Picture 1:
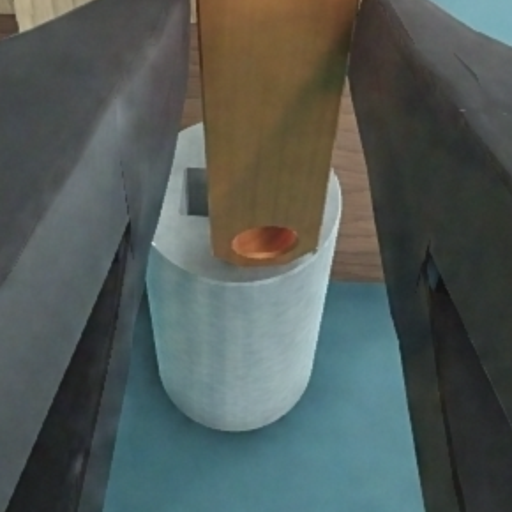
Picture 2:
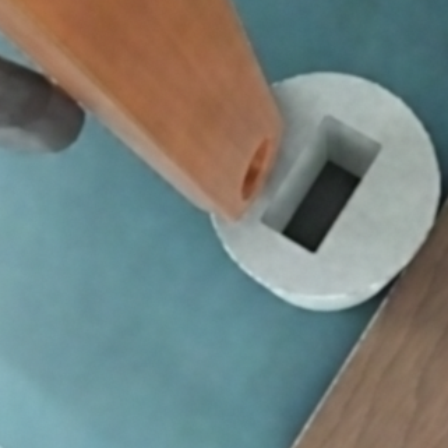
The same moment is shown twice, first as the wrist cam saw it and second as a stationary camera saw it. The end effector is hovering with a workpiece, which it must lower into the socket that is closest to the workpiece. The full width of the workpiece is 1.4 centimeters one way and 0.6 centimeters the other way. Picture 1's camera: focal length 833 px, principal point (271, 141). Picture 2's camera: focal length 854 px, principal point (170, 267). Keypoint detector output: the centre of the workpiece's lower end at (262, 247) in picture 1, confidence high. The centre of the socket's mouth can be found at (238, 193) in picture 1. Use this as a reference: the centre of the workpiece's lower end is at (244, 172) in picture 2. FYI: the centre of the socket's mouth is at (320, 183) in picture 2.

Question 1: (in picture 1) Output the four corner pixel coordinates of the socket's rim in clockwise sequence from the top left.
(184, 167), (296, 172), (296, 221), (178, 215)
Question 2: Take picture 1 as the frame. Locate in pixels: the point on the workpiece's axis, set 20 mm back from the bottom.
(266, 168)
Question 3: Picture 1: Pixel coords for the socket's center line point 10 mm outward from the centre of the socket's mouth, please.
(239, 150)
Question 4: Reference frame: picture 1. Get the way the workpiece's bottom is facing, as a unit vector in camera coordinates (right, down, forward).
[-0.03, 0.57, 0.82]
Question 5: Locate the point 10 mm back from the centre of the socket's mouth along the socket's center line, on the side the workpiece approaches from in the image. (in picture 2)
(319, 169)
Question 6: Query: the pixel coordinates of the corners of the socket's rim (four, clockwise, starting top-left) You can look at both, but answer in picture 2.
(326, 112), (384, 145), (314, 255), (258, 221)
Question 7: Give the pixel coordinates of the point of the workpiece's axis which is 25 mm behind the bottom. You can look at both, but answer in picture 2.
(204, 115)
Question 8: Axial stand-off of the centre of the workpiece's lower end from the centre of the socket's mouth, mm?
0.5 mm
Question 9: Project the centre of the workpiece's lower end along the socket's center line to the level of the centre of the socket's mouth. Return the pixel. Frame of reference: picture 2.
(245, 173)
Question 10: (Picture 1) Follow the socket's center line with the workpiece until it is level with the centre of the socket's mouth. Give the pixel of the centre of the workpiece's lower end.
(262, 249)
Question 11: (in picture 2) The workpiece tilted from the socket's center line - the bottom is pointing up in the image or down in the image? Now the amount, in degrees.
3° down
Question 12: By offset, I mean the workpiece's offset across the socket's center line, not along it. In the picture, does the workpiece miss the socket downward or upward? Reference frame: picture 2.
It misses upward in the picture.
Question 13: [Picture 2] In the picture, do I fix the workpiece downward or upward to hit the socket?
Fix it downward in the picture.
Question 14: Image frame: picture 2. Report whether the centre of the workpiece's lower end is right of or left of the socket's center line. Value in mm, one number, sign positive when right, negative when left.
-9.7
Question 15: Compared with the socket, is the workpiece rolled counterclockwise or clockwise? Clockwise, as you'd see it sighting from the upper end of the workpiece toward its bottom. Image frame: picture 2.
counterclockwise
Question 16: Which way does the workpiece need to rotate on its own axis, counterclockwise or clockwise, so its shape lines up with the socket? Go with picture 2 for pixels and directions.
clockwise
